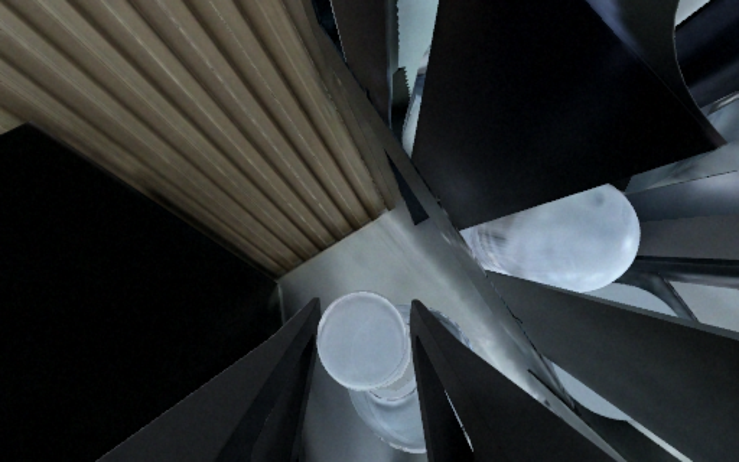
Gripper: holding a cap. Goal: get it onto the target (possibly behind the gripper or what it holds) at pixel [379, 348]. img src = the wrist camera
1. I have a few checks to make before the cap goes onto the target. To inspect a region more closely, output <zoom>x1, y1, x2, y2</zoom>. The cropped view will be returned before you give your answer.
<zoom>290, 280, 440, 430</zoom>
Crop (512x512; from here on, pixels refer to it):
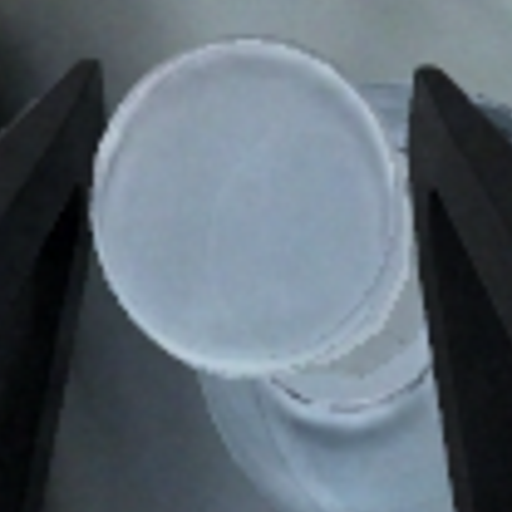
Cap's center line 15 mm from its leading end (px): (255, 191)
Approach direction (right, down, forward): [0.38, 0.59, 0.72]
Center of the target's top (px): (304, 234)
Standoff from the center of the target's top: 20.0 mm
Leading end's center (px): (253, 204)
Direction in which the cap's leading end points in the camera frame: [-0.04, 0.50, 0.86]
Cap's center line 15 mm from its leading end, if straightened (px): (208, 174)
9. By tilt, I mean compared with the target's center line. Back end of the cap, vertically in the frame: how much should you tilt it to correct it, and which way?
9°, up
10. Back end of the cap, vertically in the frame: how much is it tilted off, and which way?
9°, down
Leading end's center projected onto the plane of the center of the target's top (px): (301, 236)
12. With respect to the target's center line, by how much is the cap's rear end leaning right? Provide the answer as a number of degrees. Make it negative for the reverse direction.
+24
